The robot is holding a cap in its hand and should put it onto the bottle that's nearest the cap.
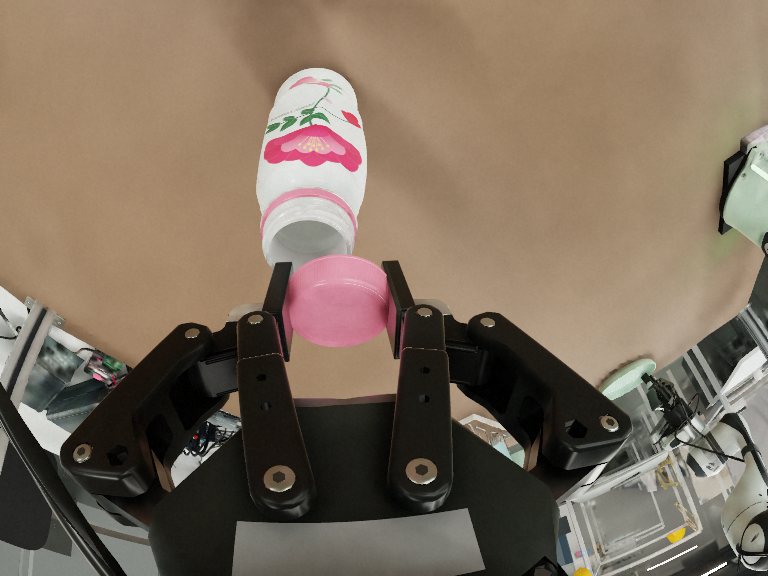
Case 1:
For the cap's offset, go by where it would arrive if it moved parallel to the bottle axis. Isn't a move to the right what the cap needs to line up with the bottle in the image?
No
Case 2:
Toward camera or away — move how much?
11 mm toward the camera.
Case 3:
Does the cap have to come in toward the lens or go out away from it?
in
